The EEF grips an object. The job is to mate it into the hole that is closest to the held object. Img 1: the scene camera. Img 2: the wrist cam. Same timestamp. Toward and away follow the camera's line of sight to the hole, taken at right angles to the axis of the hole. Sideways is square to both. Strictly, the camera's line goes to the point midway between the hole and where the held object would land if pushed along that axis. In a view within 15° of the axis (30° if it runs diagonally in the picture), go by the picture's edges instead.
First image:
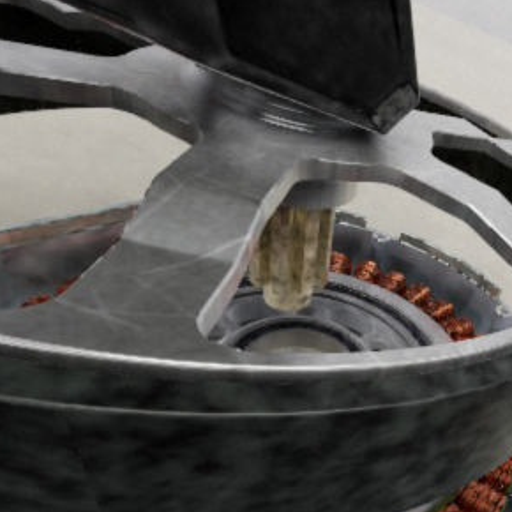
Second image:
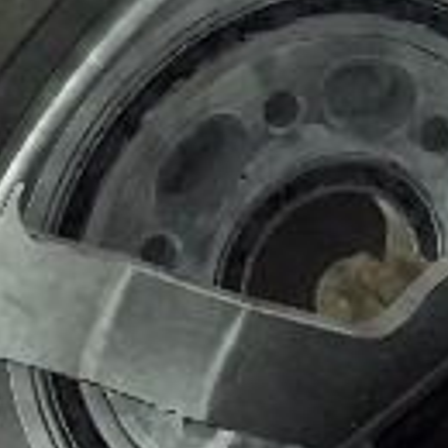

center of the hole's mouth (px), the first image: [300, 362]
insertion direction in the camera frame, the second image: [-0.48, -0.21, 0.85]
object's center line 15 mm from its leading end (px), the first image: [292, 208]
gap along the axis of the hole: 9.5 mm
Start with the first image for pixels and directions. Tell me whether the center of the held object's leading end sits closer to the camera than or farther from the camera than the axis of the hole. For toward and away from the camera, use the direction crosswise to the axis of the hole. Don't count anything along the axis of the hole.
farther
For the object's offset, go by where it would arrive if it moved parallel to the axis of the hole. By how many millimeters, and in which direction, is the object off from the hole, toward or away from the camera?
3.9 mm away from the camera
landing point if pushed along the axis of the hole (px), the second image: [295, 251]
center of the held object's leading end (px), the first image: [287, 298]
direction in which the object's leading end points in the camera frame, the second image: [-0.47, -0.20, 0.86]
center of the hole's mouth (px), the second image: [333, 281]
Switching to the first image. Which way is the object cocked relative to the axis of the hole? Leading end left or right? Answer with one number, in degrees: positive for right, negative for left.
1
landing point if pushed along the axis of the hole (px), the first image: [284, 344]
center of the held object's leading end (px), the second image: [351, 293]
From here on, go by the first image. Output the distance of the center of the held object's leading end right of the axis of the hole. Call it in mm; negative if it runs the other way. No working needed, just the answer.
-2.5
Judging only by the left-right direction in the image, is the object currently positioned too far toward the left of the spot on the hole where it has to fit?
Yes
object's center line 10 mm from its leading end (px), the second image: [416, 341]
